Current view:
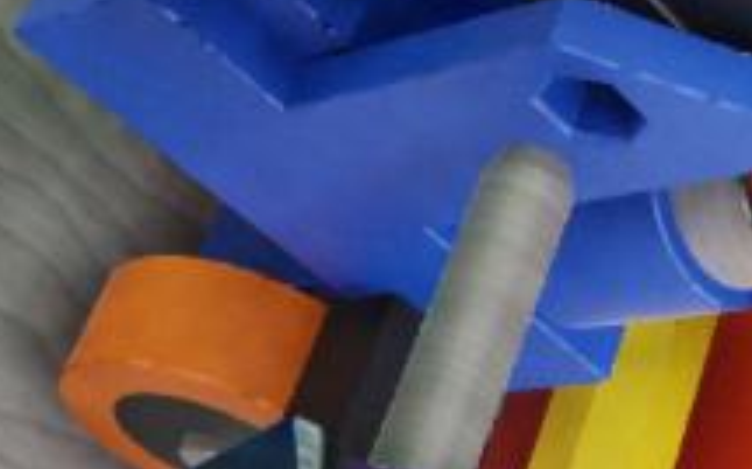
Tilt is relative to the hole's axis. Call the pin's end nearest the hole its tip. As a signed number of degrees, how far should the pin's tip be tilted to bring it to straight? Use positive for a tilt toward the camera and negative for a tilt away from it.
-6°

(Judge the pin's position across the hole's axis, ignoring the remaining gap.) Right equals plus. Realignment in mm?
2.6 mm
